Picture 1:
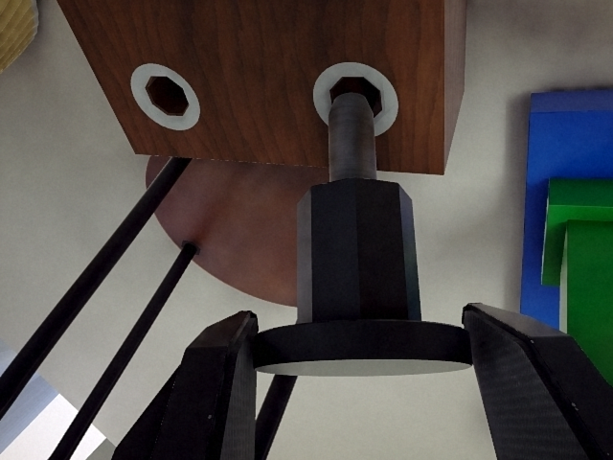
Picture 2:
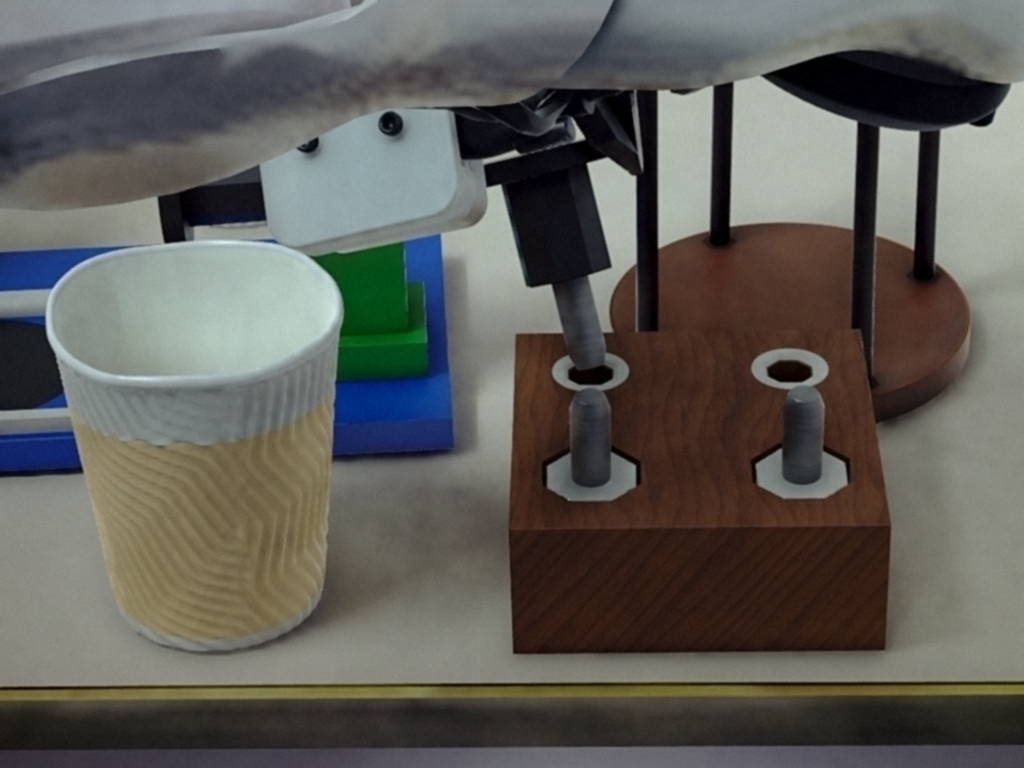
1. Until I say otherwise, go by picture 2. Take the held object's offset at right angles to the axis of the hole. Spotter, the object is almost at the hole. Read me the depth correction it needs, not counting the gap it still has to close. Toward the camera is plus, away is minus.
-1.9 mm

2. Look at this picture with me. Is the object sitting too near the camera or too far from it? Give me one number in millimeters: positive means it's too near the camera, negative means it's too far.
+1.9 mm

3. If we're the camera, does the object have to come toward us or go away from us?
away from us

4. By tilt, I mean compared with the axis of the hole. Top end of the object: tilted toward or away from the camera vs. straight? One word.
away

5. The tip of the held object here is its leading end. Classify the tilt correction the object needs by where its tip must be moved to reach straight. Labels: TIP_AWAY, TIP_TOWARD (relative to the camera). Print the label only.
TIP_AWAY

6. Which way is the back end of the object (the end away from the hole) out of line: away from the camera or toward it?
Away from the camera

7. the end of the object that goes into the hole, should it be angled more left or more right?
left

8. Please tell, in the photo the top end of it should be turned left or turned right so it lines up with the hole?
right

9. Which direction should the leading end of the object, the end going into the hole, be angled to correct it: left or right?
left
